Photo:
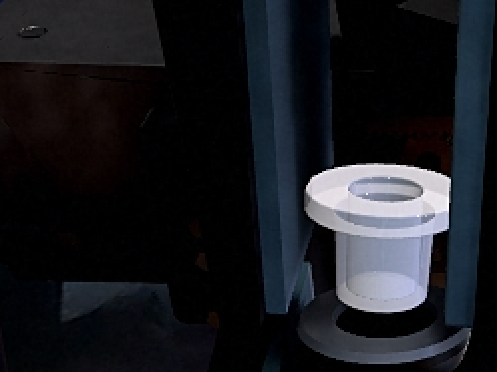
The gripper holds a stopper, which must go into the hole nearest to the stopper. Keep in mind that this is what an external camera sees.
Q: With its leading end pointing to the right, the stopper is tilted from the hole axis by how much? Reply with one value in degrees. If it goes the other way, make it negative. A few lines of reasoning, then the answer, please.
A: Leading end at (381, 294)
10 mm back along its center line: (385, 209)
If it were straight, that would be at (379, 209)
The difference has a component of 5.6 px to the right
At about 9.39 px/mm, that's 5.6 / 9.39 = 0.6 mm
Its tail end leans asin(0.6 / 10) = 3° that way, so its leading end points to the left
So: -3
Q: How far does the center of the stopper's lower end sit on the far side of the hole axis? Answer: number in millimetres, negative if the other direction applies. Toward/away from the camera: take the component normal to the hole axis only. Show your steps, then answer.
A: Leading end at (381, 294), hole at (385, 314)
Gap along the axis ≈ 1.7 mm
Pushed straight in, it lands at (382, 307)
Its miss has a component of 7.0 px further from the camera
Scale that way ≈ 3.96 px/mm
Offset = 7.0 / 3.96 = 1.8 mm
So: 1.8
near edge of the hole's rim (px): (386, 337)
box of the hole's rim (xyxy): [335, 293, 435, 337]
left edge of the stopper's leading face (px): (335, 293)
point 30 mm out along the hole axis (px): (378, 44)
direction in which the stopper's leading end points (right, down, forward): [-0.08, 0.93, 0.36]
